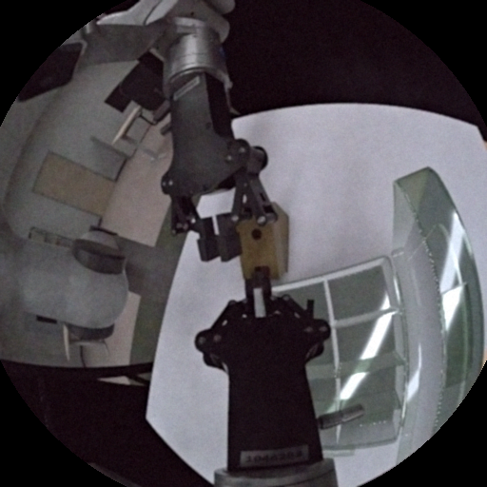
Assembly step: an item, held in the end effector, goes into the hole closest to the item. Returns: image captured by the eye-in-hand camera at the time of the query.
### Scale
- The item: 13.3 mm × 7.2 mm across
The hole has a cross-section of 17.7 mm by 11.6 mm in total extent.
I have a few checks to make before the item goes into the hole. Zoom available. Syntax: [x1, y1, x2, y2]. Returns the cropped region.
[220, 240, 320, 340]
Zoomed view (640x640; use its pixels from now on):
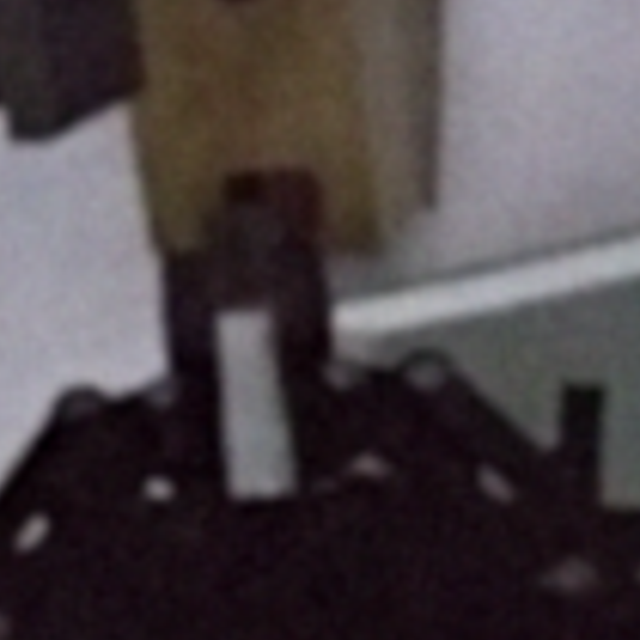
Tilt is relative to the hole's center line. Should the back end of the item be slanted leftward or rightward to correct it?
It should be slanted leftward.
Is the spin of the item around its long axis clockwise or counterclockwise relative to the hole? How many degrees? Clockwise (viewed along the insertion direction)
Clockwise, 4 deg
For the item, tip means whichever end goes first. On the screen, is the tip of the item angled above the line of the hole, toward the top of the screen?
Yes
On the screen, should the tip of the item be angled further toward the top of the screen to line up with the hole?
No
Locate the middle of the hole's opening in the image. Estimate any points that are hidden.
[273, 203]
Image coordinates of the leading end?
[234, 226]
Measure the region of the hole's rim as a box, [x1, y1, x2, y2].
[219, 168, 327, 237]
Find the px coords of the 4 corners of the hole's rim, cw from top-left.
[219, 172], [318, 168], [327, 236], [230, 237]
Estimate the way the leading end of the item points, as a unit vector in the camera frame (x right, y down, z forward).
[0.01, -0.29, 0.96]
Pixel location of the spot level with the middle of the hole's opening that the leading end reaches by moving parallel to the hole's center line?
[257, 206]
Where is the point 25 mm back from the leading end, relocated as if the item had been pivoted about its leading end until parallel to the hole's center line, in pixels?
[165, 286]
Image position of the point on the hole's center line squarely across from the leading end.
[250, 224]
